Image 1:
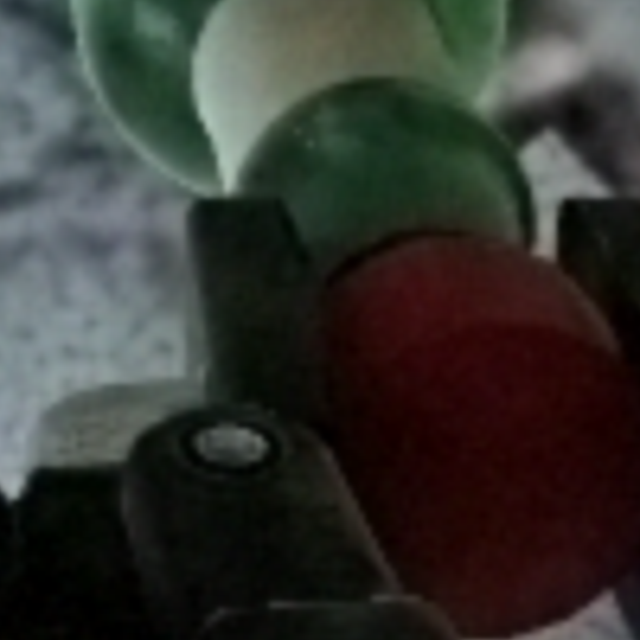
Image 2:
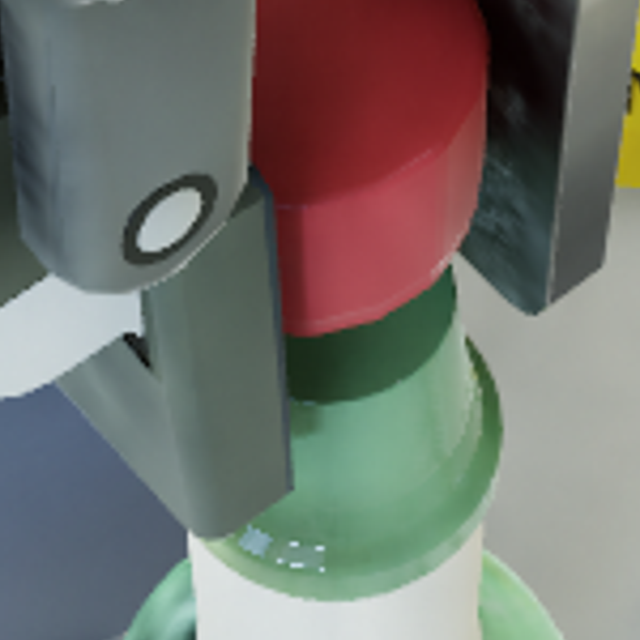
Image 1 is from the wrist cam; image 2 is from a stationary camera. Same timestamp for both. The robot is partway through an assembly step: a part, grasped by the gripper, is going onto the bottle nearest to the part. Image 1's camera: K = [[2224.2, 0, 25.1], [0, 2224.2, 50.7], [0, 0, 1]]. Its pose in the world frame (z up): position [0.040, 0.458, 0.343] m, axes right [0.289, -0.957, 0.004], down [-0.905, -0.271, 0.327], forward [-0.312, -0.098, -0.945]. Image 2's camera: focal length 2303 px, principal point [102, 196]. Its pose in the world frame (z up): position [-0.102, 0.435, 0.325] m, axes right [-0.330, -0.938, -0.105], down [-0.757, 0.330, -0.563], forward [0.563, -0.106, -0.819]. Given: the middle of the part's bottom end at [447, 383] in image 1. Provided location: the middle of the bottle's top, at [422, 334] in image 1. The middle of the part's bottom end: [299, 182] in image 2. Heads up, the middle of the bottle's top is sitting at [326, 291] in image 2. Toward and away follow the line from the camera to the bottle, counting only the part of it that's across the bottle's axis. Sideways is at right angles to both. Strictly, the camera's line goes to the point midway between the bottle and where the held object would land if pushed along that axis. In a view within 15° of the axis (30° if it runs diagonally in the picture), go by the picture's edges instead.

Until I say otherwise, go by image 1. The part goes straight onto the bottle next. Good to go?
Not yet. Move the part 2 mm away from the camera. Then push it straight on.
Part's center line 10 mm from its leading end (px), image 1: [473, 452]
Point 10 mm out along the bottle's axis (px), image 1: [446, 396]
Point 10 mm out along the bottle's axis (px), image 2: [322, 210]
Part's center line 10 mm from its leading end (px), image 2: [292, 89]
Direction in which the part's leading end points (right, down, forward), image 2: [0.12, 0.57, 0.82]
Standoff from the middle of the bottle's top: 11 mm
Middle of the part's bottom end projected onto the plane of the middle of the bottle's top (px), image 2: [305, 277]
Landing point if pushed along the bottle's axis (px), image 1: [419, 312]
